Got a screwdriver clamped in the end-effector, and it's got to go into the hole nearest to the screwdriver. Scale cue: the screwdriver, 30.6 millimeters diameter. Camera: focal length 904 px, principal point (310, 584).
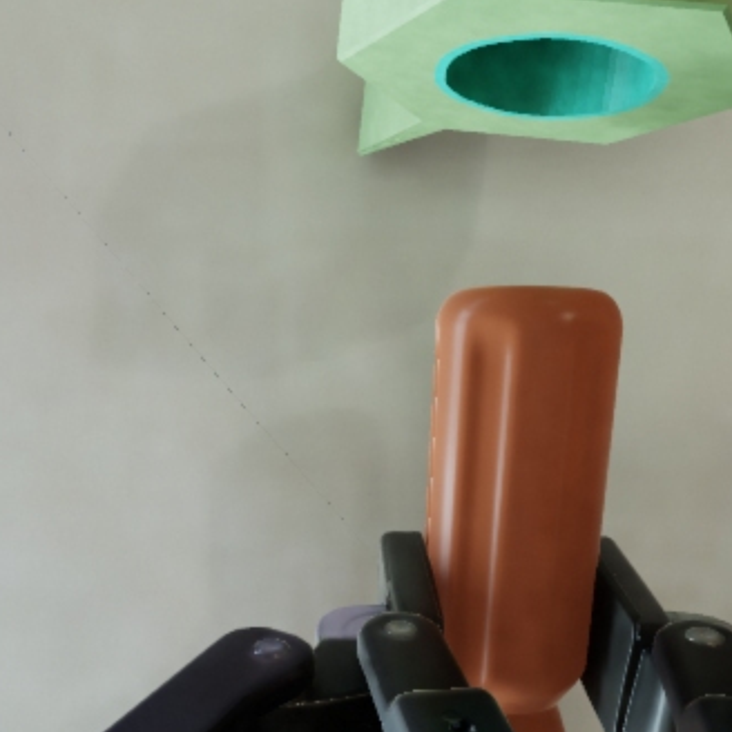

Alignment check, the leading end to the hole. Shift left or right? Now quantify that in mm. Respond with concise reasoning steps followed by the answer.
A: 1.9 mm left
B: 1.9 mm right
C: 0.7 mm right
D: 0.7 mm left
Leading end at (529, 291), hole at (547, 81)
Gap along the axis ≈ 30.3 mm
Pushed straight in, it lands at (558, 93)
Its miss has a component of 12.7 px right
Scale that way ≈ 6.54 px/mm
Offset = 12.7 / 6.54 = 1.9 mm
=> A
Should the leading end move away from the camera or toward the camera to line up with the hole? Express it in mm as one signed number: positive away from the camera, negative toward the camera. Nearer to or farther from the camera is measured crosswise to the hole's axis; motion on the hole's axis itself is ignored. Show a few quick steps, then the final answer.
Leading end at (529, 291), hole at (547, 81)
Gap along the axis ≈ 30.3 mm
Pushed straight in, it lands at (558, 93)
Its miss has a component of 11.5 px away from the camera
Scale that way ≈ 2.35 px/mm
Offset = 11.5 / 2.35 = 4.9 mm
=> -4.9
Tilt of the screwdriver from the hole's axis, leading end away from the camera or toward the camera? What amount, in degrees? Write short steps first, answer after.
If it were straight, the screwdriver would be seen about 82° from end-on
It's seen about 85° from end-on
Its rear end leans 85 - 82 = 3° away from the camera, so its leading end points toward the camera
=> toward, 3°
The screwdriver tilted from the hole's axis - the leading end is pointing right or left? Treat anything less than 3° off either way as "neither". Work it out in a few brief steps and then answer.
Leading end at (529, 291)
50 mm back along its center line: (506, 585)
If it were straight, that would be at (486, 586)
The difference has a component of 20.0 px right
At about 5.77 px/mm, that's 20.0 / 5.77 = 3.5 mm
Its rear end leans asin(3.5 / 50) = 4° that way, so its leading end points left
=> left
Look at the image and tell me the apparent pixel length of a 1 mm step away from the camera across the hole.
2.4
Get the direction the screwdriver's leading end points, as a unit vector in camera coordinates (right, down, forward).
[0.03, -0.97, -0.23]
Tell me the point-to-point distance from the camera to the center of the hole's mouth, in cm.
16.3 cm
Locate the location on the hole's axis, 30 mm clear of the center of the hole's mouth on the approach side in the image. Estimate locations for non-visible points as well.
(518, 284)
